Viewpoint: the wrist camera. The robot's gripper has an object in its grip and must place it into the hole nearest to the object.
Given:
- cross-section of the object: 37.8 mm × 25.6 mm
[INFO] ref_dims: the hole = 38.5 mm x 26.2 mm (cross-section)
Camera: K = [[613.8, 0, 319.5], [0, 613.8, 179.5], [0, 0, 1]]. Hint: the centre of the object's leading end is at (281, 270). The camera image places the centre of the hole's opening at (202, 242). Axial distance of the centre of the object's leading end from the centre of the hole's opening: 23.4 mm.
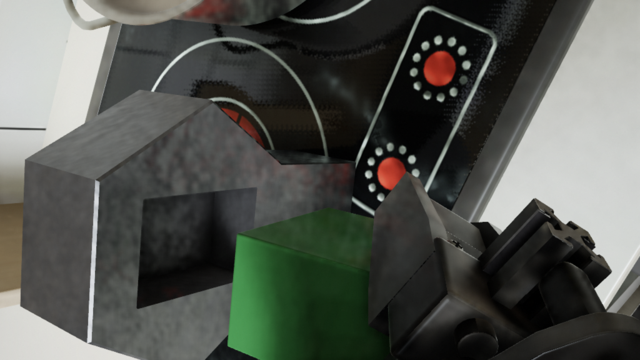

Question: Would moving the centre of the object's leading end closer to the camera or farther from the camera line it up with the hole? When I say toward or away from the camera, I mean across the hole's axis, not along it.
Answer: closer
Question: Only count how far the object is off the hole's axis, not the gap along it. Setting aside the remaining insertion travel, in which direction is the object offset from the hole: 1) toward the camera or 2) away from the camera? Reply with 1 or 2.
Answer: 2
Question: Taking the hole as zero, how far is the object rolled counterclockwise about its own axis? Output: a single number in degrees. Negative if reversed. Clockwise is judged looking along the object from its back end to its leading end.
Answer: 2
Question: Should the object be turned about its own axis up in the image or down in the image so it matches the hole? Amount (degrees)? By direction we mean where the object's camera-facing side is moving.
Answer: up, 2°
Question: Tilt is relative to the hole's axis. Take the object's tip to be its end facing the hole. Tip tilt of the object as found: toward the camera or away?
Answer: As found, the tip is tilted 5° toward the camera.
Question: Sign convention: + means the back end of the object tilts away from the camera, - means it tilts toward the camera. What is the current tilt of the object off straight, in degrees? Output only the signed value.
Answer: +5
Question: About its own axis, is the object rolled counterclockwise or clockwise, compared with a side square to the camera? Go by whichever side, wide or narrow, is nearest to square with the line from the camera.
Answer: counterclockwise
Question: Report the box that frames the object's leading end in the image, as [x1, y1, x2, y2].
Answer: [226, 206, 328, 346]
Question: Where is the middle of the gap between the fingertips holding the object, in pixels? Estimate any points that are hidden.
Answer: (368, 285)
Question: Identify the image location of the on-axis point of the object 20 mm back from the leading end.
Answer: (355, 293)
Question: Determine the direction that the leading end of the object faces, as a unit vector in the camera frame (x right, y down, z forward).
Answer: [-0.85, -0.19, 0.49]
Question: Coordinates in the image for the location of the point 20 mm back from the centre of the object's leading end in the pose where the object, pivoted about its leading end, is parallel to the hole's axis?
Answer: (352, 293)
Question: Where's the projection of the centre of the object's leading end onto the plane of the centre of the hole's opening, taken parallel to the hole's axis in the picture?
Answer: (212, 247)
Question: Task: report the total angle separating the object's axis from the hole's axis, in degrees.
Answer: 5°
